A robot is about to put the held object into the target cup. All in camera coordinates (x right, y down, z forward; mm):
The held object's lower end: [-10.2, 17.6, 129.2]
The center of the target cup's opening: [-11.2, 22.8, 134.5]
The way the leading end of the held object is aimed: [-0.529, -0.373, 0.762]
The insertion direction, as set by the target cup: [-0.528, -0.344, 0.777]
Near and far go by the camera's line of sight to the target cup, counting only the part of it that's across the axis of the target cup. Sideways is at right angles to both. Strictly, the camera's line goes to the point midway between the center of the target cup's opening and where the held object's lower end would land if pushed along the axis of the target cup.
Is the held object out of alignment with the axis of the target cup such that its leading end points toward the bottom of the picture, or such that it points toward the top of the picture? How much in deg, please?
Up, 1°

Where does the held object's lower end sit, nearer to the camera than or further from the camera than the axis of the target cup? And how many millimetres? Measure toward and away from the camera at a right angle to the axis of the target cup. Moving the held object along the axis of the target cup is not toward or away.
Nearer, 6.0 mm

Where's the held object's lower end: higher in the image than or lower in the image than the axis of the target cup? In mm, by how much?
Higher, 3.4 mm

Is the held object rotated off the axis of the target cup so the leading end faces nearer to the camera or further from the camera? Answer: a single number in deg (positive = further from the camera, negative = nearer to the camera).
-2
